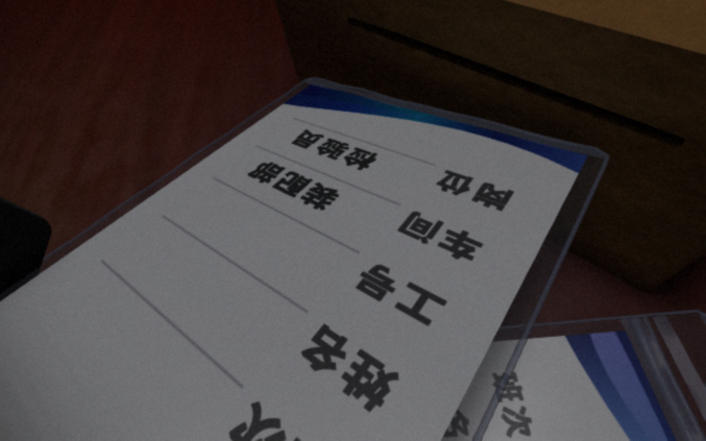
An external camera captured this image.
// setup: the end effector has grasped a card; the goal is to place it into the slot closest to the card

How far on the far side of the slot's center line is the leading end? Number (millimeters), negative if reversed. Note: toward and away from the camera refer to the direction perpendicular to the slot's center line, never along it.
10.3

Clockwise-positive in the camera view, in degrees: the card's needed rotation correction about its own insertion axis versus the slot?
6°

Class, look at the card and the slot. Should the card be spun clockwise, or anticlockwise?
clockwise

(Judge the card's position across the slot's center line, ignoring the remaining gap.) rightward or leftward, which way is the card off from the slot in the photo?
leftward

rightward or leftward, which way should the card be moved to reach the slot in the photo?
rightward

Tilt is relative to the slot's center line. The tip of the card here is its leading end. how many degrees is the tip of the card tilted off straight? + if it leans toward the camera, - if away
-16°

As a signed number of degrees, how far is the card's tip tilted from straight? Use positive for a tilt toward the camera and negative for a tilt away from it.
-16°

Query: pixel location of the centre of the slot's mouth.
(478, 67)

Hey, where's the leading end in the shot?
(429, 106)

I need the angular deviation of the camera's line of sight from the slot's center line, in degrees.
47°

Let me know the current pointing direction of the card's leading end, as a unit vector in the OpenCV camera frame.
[0.63, -0.57, 0.52]

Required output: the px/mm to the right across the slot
4.9

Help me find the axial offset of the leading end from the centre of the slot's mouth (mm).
7.3 mm

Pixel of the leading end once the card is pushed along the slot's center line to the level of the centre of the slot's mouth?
(448, 86)

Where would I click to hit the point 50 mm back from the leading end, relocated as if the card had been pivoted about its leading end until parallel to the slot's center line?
(273, 266)
